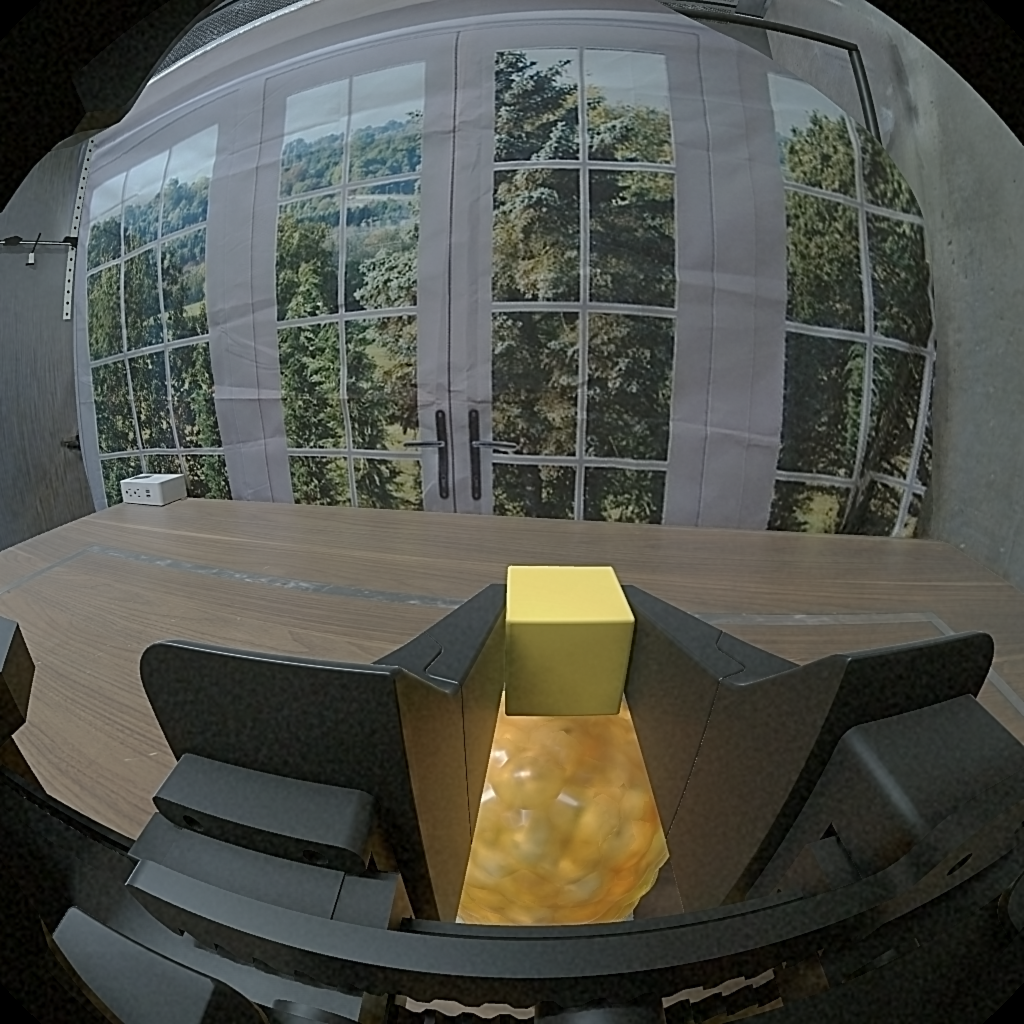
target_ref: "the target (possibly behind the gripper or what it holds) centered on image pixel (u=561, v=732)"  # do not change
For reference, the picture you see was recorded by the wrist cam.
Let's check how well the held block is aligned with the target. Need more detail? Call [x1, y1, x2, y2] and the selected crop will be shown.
[360, 540, 680, 860]
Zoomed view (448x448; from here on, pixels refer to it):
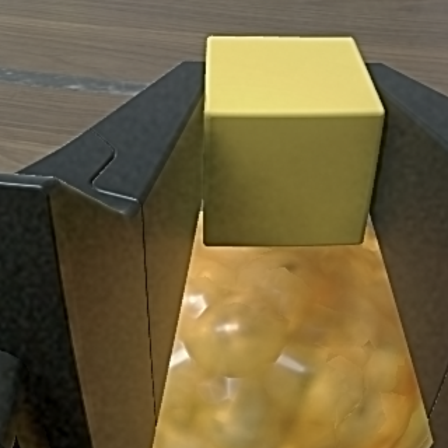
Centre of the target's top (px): [282, 269]
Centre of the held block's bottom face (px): [278, 199]
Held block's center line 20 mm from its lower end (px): [286, 96]
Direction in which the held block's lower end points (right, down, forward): [-0.01, 0.95, 0.31]
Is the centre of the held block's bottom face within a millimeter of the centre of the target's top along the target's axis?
No
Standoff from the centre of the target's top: 22.2 mm
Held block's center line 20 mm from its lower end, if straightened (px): [284, 95]
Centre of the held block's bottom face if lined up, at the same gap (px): [289, 177]
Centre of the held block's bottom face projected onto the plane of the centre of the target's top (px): [271, 292]
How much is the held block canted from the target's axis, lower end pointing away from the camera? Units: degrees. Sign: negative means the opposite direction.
1
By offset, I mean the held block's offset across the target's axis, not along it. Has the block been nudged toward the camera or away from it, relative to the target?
Toward it
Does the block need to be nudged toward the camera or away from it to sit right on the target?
Away from it
